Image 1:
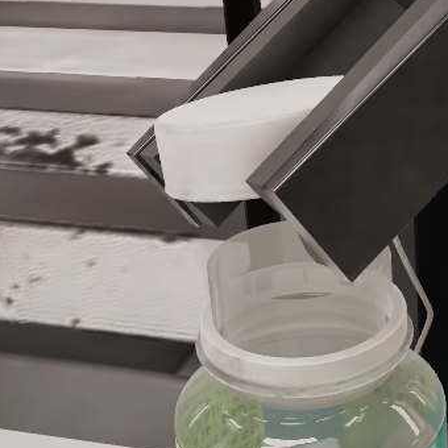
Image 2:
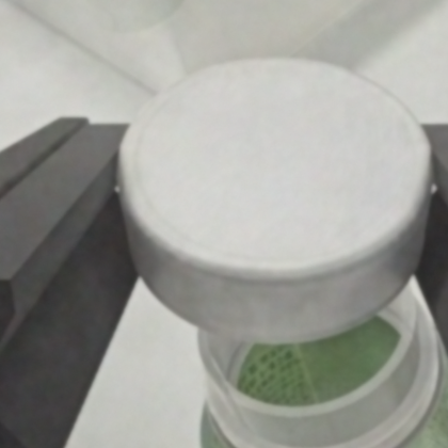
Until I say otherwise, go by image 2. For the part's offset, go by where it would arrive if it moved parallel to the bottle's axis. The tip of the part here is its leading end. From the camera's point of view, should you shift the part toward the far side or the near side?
The near side
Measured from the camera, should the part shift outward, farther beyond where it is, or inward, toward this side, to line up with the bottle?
Inward
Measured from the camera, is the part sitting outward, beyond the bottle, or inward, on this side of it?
Outward
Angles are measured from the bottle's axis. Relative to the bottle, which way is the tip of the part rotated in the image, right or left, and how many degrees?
Left, 12 degrees
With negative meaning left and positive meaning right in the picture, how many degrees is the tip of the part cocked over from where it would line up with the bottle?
-12°
